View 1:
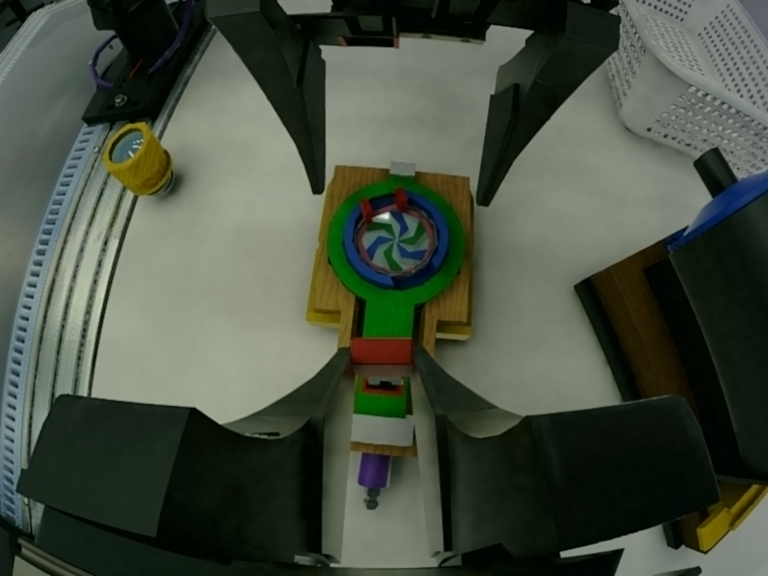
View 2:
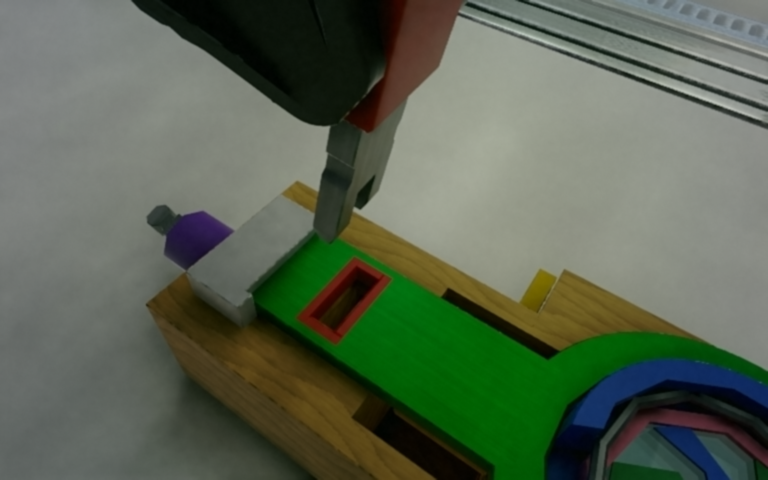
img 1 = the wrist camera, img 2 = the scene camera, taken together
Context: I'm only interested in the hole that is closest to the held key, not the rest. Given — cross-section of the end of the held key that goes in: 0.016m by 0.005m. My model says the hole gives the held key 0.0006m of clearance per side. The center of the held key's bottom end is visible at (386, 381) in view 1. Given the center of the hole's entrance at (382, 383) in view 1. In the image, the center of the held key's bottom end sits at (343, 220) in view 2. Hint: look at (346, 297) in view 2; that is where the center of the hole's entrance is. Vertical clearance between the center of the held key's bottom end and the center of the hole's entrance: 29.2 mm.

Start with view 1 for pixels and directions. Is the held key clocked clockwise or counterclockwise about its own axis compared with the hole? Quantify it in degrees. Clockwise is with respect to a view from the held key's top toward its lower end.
counterclockwise, 5 degrees

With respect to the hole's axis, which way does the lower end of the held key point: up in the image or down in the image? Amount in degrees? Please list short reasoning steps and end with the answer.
Lower end at (386, 381)
50 mm back along its center line: (382, 352)
If it were straight, that would be at (387, 375)
The difference has a component of 23.2 px up in the image
At about 2.82 px/mm, that's 23.2 / 2.82 = 8.2 mm
Its top leans asin(8.2 / 50) = 9° that way, so its lower end points down in the image
=> down, 9 degrees

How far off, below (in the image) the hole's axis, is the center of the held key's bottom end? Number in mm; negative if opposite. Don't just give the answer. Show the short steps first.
Lower end at (386, 381), hole at (382, 383)
Gap along the axis ≈ 29.2 mm
Pushed straight in, it lands at (385, 383)
Its miss has a component of 0.7 px up in the image
Scale that way ≈ 1.8 px/mm
Offset = 0.7 / 1.8 = 0.4 mm
=> -0.4

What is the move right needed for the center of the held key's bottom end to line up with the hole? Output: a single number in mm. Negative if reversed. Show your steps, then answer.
Lower end at (386, 381), hole at (382, 383)
Gap along the axis ≈ 29.2 mm
Pushed straight in, it lands at (385, 383)
Its miss has a component of 2.9 px right
Scale that way ≈ 1.82 px/mm
Offset = 2.9 / 1.82 = 1.6 mm
=> -1.6

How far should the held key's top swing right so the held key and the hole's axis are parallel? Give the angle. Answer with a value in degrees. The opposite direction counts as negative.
2

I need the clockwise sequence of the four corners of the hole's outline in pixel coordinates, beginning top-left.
(367, 376), (399, 379), (398, 391), (366, 388)

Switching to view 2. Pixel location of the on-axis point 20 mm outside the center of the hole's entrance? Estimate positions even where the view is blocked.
(346, 244)

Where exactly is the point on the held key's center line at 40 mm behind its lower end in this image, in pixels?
(392, 29)

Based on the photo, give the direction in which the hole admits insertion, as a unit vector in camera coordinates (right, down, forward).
[-0.06, 0.64, 0.76]

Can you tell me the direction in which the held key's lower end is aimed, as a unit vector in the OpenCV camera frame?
[-0.22, 0.59, 0.78]

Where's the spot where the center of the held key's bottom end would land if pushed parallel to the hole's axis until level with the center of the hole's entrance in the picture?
(343, 303)

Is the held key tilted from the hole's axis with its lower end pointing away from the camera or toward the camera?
away

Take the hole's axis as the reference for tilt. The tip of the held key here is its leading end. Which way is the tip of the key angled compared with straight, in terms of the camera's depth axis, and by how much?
Away from the camera, 3°
